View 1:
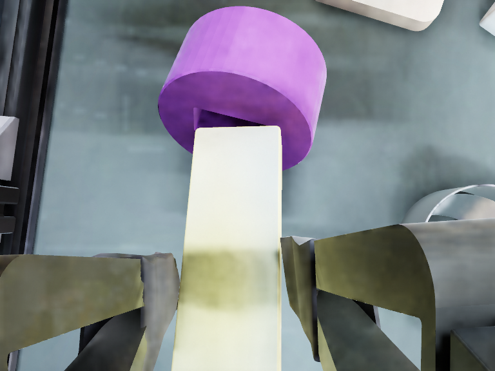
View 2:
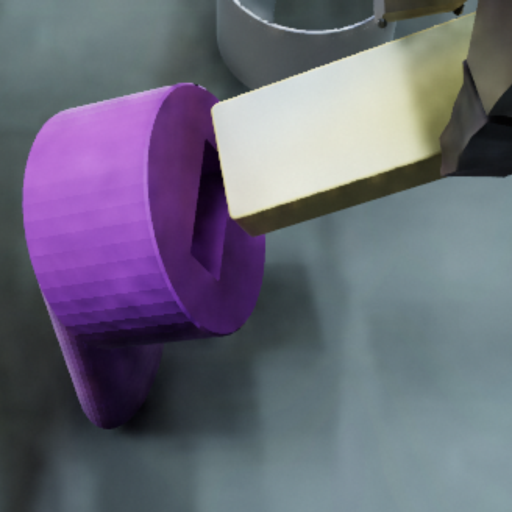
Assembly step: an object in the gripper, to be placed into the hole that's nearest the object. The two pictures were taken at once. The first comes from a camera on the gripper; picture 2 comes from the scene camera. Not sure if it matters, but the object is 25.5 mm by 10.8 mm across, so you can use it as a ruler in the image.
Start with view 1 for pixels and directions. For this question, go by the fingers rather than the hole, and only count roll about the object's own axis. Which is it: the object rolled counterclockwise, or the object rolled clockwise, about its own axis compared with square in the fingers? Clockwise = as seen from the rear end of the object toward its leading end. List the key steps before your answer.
Across its leading end, its midline runs from (198, 136) to (281, 134)
Square in the fingers, that would run from (198, 134) to (281, 136)
So it's rolled about 5° counterclockwise
Answer: Counterclockwise
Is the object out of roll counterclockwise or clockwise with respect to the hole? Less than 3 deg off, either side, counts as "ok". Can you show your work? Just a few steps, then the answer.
Across its leading end, its midline runs from (198, 136) to (281, 134)
Matched to the hole, that would run from (197, 132) to (280, 138)
So it's rolled about 10° counterclockwise
Answer: Counterclockwise
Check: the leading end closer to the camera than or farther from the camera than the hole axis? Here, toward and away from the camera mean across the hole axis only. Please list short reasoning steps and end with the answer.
View 1: leading end at (239, 135), hole at (233, 129)
View 2: leading end at (229, 172), hole at (212, 209)
Let g be the gap along the axis, d the offset away from view 1's camera, and s the offset to the right in view 1
s ≈ 2.4 mm
In view 1 it looks 1.3 mm out along the axis: 0.81 g + 0.59 d - 0.01 s = 1.3
In view 2 it looks -6.6 mm across the axis (down is positive): 0.66 d - 0.75 s = -6.6
Solving: g = 6.9 mm, d = -7.3 mm
Answer: Closer
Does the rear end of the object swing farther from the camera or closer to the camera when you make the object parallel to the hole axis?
Closer
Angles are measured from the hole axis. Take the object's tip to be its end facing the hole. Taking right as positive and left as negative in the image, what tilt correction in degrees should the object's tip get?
12°
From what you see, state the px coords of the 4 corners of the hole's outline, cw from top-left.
(193, 107), (276, 127), (271, 150), (194, 130)
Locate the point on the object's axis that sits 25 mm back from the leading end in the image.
(235, 210)
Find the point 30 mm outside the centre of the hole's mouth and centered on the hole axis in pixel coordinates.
(207, 207)
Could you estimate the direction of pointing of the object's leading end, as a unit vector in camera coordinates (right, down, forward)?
[0.04, -0.90, 0.44]
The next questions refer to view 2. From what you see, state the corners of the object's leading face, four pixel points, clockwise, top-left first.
(209, 105), (228, 128), (249, 239), (229, 220)
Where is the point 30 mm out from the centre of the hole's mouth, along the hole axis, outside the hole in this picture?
(350, 186)
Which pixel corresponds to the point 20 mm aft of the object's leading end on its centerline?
(324, 140)
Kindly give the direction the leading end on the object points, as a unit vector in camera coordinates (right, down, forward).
[-0.92, 0.27, 0.30]
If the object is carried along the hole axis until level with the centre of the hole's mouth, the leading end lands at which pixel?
(198, 178)
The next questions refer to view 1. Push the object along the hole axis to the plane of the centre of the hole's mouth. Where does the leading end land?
(245, 118)
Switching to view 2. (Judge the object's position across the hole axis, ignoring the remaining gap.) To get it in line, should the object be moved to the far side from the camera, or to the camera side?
To the far side from the camera, 3.8 mm.
